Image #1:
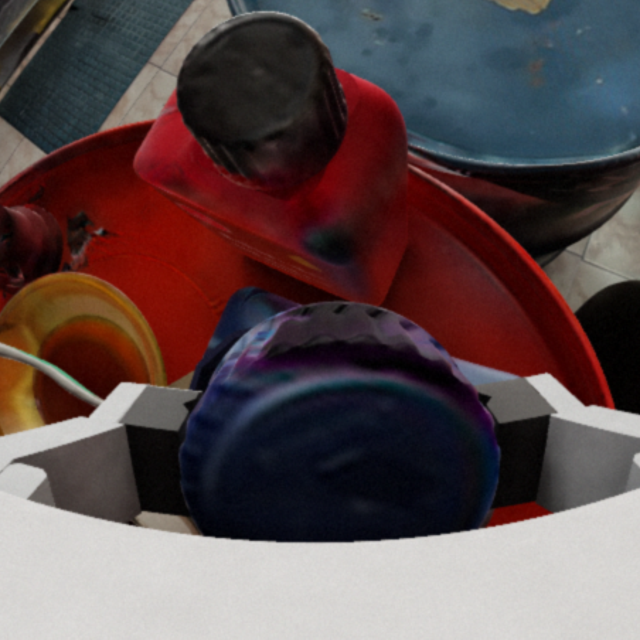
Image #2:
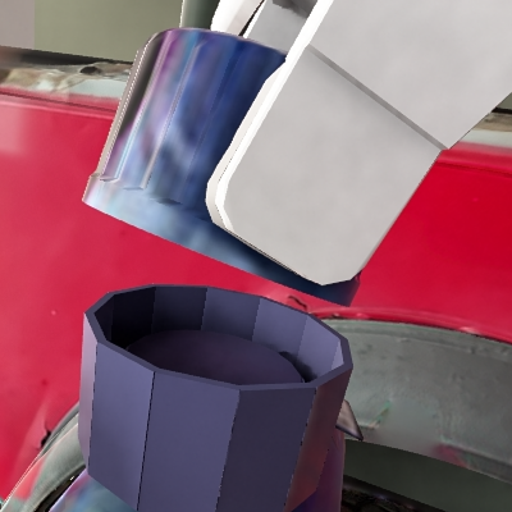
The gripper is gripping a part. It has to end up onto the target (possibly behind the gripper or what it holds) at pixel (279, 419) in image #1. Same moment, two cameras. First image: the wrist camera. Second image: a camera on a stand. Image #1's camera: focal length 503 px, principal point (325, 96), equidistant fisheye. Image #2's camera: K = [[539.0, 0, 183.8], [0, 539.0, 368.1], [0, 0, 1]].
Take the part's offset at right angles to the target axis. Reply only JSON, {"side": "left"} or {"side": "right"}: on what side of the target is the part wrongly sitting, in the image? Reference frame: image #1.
{"side": "right"}

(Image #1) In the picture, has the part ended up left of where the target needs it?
No

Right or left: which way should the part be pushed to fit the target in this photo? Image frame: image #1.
It should be pushed to the left.

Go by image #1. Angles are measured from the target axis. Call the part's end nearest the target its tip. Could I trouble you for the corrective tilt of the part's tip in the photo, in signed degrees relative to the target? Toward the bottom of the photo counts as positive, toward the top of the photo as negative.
+14°

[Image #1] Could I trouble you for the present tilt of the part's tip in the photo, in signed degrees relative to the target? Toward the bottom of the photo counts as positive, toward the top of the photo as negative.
-14°

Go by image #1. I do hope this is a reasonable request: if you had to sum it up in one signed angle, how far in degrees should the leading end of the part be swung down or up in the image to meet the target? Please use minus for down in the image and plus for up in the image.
-14°

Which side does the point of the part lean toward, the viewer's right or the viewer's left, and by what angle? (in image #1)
The viewer's left, 9°

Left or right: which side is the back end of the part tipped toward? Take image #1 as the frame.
Right
